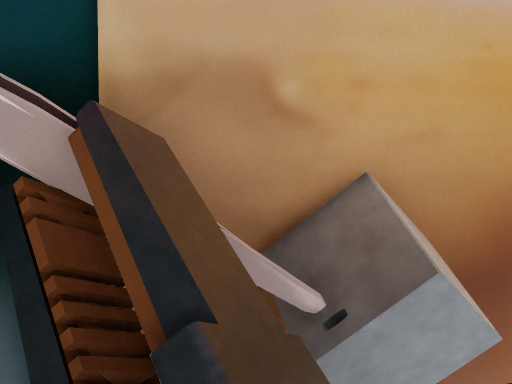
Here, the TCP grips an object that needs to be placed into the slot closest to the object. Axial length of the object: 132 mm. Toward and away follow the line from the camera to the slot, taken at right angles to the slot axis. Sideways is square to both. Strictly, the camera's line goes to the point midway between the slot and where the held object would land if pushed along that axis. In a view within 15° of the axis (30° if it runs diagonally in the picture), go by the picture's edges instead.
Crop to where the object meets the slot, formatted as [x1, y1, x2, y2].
[220, 220, 370, 370]
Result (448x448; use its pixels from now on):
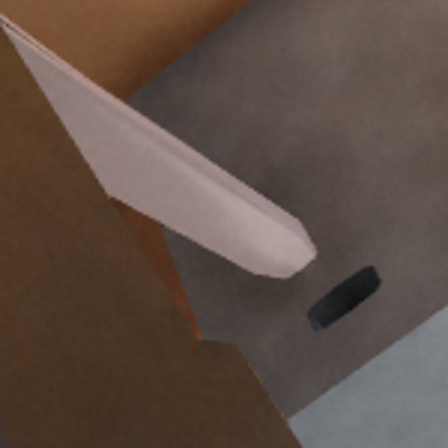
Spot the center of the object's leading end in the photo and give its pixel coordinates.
(296, 259)
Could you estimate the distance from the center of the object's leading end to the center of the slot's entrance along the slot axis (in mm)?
4
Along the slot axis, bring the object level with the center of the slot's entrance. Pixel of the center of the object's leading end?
(321, 278)
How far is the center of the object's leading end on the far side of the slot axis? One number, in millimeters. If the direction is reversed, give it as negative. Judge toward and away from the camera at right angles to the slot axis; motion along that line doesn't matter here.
3
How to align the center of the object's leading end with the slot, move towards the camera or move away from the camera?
towards
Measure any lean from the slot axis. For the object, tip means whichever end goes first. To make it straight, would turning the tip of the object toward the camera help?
Yes
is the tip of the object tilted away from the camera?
yes
